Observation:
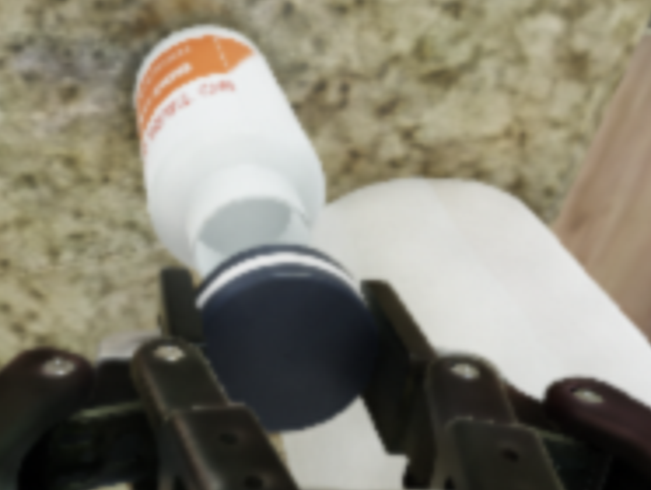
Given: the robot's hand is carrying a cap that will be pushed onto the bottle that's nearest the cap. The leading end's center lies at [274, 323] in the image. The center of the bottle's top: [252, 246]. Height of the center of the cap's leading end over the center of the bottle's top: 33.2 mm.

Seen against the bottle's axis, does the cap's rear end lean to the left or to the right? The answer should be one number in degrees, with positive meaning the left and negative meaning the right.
1

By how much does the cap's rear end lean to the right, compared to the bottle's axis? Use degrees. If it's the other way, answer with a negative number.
-1

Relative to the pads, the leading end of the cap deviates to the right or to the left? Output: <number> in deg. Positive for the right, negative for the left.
0

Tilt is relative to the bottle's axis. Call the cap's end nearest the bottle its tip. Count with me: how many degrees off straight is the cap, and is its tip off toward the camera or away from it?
10 degrees, away from the camera.

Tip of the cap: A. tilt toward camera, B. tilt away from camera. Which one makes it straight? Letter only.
A

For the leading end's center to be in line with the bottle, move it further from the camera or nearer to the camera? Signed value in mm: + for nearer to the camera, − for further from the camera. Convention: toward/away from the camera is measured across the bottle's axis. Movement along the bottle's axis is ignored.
-2.2

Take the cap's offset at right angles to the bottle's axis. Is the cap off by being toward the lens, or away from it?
Toward the lens, 2.2 mm.
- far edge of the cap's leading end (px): [296, 392]
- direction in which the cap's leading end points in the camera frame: [-0.02, -0.44, 0.90]
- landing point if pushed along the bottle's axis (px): [248, 240]
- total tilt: 10°
